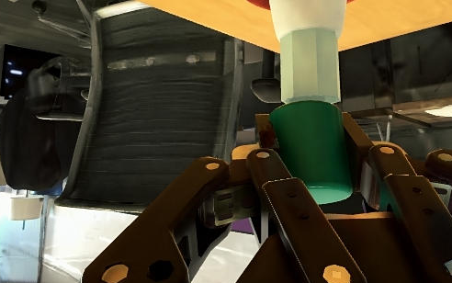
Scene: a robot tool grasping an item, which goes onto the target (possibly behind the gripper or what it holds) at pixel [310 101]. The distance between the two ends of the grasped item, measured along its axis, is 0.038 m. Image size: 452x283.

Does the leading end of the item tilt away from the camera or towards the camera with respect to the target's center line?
Away
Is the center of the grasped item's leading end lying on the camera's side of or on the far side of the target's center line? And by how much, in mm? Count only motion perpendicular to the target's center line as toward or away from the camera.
Unclear from this view: probably between 14.0 mm to the camera's side and 3.0 mm to the camera's side. I'd look again from closer, or from another side.
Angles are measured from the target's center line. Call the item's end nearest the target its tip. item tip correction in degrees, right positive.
4
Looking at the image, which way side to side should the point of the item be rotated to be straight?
Right
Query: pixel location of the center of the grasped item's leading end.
[304, 115]
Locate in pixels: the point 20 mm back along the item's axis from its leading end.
[308, 156]
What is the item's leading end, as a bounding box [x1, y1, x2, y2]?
[267, 98, 341, 130]
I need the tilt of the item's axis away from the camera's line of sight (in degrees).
65
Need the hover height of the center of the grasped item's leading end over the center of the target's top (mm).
8.1
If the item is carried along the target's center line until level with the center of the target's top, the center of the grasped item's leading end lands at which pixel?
[303, 99]
